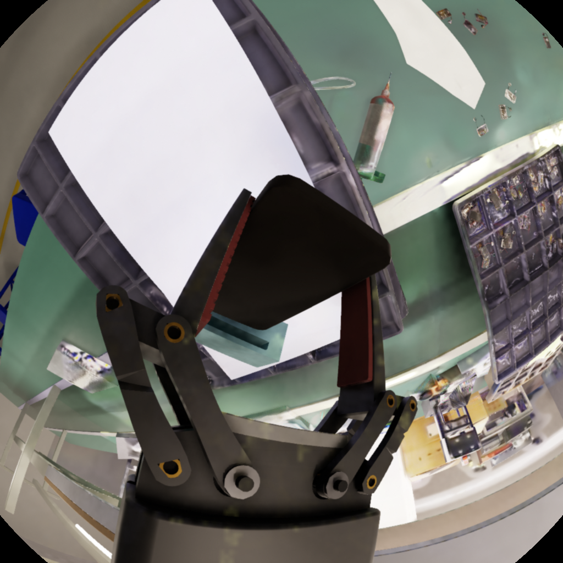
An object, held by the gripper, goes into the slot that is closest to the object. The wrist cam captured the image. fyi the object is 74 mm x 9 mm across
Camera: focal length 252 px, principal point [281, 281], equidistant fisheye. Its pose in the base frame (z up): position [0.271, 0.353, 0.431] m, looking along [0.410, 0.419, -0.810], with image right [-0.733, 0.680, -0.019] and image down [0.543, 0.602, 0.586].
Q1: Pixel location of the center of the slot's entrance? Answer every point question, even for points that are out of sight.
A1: [235, 331]
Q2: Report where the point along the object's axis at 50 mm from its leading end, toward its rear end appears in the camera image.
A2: [250, 296]
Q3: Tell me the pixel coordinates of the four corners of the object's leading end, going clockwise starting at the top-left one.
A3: [198, 296], [259, 322], [257, 330], [195, 304]
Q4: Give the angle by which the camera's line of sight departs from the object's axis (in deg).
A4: 25 deg
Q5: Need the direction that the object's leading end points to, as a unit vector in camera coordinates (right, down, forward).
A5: [-0.50, 0.38, 0.78]
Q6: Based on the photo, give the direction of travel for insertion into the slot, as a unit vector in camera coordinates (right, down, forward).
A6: [-0.50, 0.40, 0.76]
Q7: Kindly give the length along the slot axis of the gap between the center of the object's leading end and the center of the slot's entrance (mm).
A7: 11.2 mm
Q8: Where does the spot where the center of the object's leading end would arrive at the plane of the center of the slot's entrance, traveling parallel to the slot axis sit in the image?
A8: [224, 317]
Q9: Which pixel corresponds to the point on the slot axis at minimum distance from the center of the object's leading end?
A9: [239, 328]
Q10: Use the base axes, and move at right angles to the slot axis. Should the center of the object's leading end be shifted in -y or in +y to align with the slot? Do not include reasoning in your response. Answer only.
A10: +y
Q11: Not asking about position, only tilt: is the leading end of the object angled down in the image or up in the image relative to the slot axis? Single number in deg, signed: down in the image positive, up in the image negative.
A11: -1
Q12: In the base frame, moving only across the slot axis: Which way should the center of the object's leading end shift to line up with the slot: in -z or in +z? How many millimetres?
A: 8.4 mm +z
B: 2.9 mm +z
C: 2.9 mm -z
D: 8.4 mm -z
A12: A
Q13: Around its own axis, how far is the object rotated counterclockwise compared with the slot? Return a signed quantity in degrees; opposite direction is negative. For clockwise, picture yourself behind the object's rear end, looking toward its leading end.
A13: 3
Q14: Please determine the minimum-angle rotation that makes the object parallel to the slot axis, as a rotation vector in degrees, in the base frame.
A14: [0, -1, 0]
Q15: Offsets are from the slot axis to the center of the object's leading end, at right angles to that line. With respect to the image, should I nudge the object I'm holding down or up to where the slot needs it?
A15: down
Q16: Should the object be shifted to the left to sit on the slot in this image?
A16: No
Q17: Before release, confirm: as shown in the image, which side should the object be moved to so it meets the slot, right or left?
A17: Right
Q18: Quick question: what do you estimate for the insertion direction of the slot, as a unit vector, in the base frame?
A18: [0.90, 0.22, -0.37]
